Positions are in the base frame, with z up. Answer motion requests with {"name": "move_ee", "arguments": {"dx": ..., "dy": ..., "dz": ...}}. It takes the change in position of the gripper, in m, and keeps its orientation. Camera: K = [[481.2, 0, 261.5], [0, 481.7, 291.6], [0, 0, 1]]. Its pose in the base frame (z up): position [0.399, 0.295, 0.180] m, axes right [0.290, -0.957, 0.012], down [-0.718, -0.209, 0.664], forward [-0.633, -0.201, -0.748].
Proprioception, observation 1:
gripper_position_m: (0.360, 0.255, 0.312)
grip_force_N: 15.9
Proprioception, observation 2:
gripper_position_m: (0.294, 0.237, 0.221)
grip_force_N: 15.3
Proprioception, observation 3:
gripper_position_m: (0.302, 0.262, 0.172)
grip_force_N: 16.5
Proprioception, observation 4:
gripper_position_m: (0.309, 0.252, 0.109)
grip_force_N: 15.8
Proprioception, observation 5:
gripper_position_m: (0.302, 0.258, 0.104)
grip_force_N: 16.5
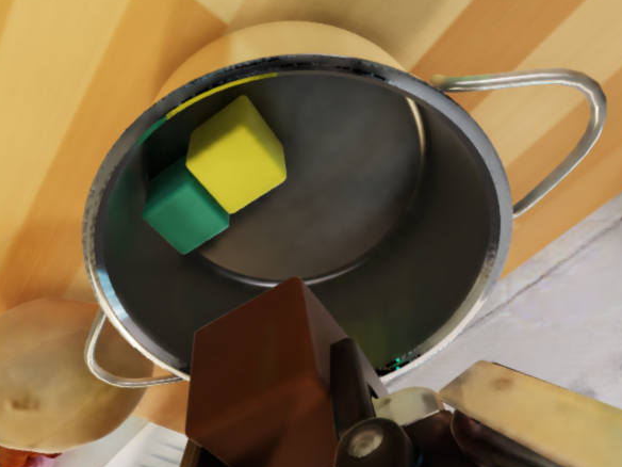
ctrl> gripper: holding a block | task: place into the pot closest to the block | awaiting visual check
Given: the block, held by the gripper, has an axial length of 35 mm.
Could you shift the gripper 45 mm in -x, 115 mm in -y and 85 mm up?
{"name": "move_ee", "arguments": {"dx": -0.045, "dy": -0.115, "dz": 0.085}}
